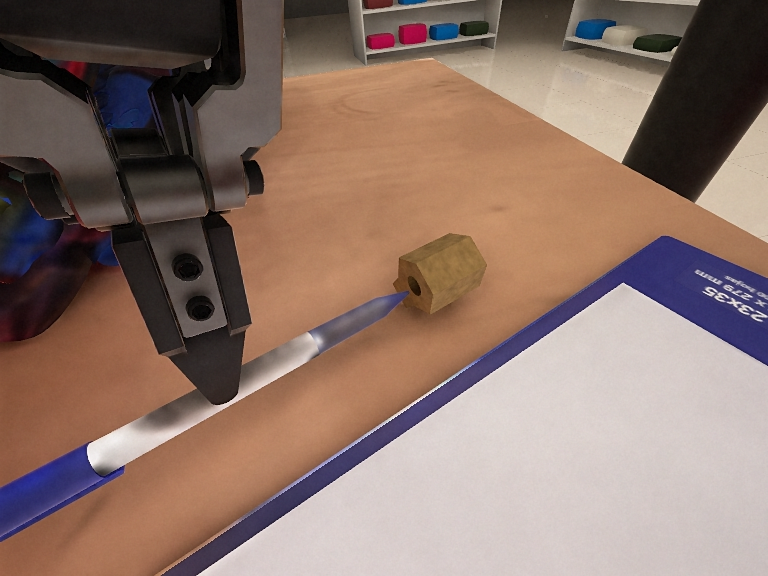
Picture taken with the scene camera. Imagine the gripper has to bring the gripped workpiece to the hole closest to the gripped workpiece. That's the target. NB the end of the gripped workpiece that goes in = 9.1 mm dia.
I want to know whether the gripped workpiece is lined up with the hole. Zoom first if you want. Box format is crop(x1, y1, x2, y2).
crop(340, 250, 450, 360)
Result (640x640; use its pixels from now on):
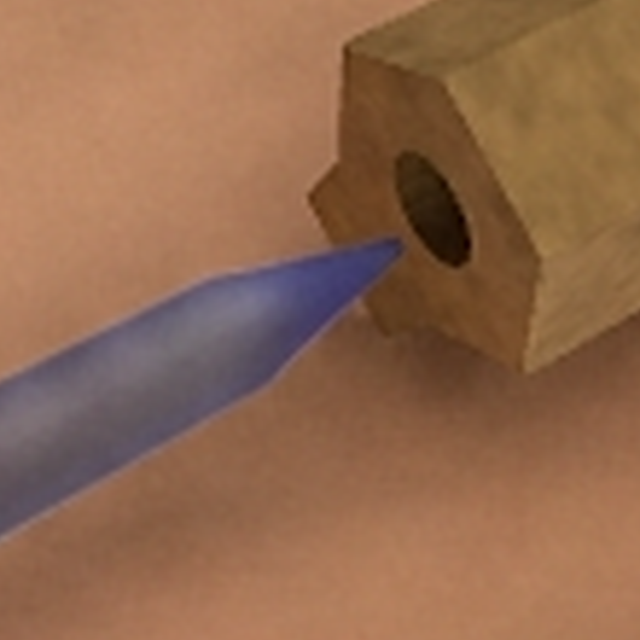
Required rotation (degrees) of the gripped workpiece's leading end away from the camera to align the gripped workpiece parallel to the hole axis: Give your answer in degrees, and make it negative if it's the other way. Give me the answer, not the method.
-8
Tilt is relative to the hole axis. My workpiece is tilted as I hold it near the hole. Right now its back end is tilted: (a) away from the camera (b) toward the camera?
b
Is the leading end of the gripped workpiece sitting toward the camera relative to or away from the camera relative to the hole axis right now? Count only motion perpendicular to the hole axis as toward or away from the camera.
toward
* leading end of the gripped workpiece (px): (398, 245)
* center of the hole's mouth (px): (431, 209)
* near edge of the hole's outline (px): (456, 195)
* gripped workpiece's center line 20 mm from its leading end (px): (187, 359)
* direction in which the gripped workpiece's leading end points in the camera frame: [0.79, -0.40, 0.46]
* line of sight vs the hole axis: 66°
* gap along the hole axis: 5.7 mm
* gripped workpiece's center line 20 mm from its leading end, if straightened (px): (175, 364)
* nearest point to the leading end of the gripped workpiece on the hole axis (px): (372, 240)
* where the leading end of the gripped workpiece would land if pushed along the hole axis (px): (458, 213)
